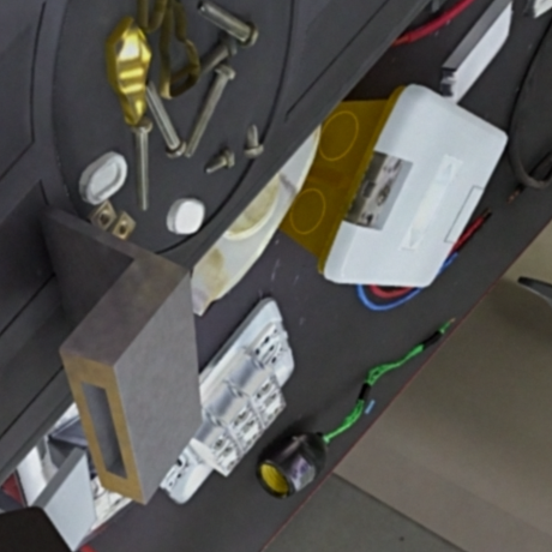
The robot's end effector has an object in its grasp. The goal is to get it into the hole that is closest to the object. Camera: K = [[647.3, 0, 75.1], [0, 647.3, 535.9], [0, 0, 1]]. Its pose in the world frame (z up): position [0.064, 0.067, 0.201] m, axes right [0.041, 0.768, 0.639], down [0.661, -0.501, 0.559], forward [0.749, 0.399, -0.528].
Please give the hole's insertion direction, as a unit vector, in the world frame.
[-0.21, 0.94, -0.26]

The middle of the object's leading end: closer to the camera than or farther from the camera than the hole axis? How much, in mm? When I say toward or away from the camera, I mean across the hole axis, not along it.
2 mm closer

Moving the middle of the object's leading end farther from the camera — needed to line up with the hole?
Yes

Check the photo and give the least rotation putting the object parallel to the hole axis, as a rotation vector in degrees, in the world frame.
[0, 0, -1]

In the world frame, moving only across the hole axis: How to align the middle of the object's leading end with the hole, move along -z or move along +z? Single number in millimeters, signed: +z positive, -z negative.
-4

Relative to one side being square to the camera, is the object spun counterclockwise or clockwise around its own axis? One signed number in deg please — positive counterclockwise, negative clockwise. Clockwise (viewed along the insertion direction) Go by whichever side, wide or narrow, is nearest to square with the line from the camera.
24

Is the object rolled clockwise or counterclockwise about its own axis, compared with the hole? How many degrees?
8 degrees clockwise

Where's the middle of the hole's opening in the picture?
(105, 433)

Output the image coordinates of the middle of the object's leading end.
(87, 485)

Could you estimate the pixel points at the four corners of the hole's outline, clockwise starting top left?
(80, 380), (105, 388), (127, 479), (106, 471)

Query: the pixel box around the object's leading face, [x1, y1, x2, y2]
[75, 446, 97, 519]

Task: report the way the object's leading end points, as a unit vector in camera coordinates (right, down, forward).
[0.55, -0.76, 0.35]

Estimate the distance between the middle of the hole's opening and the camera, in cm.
15.4 cm

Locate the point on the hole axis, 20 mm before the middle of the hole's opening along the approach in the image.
(58, 496)

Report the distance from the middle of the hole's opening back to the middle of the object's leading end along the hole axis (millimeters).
15

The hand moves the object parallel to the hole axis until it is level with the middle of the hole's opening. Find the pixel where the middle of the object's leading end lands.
(121, 439)
